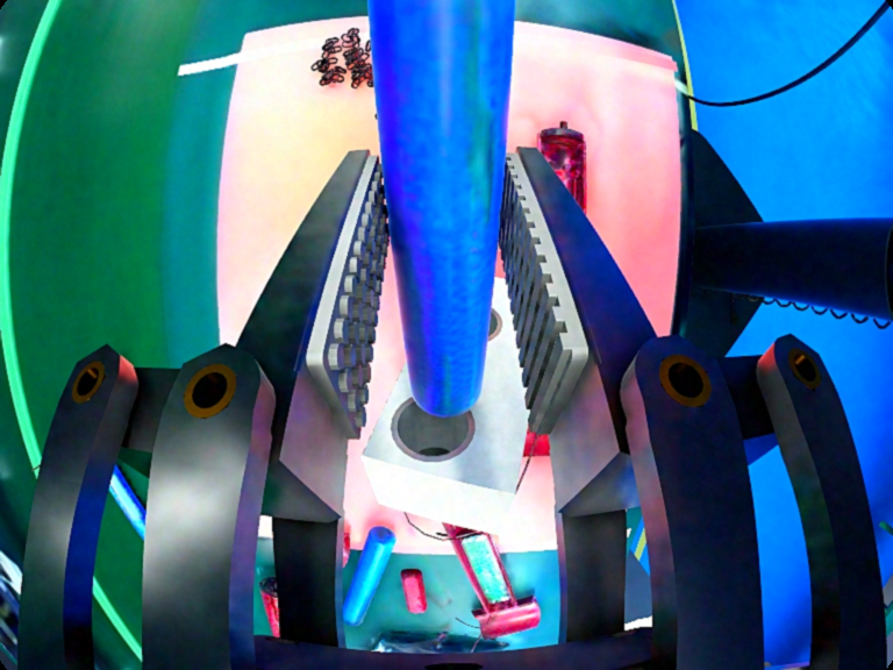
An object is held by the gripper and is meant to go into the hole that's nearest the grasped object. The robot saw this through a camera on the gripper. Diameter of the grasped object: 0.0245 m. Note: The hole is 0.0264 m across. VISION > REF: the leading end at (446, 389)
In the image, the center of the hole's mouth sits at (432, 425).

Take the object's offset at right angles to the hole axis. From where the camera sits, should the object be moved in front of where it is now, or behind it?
in front
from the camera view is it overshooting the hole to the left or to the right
to the right
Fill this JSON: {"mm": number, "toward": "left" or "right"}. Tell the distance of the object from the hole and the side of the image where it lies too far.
{"mm": 5.0, "toward": "right"}
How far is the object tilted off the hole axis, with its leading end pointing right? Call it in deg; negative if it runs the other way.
1
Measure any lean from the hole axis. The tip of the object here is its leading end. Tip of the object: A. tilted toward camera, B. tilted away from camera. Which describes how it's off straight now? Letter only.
B
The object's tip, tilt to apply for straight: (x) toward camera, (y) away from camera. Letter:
x
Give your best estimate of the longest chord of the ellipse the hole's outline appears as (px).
72
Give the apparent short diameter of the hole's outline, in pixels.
59
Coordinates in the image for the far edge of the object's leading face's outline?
(445, 362)
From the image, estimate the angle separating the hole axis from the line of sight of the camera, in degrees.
33
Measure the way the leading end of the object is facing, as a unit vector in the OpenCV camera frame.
[0.01, 0.66, 0.75]
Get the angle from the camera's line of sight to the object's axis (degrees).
33
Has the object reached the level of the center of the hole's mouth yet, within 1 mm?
No
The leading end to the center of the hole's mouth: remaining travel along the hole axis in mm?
13.8 mm
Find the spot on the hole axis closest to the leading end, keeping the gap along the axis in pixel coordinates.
(432, 403)
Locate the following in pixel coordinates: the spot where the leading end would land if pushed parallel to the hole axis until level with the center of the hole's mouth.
(446, 412)
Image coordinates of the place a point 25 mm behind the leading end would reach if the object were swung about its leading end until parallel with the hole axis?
(447, 338)
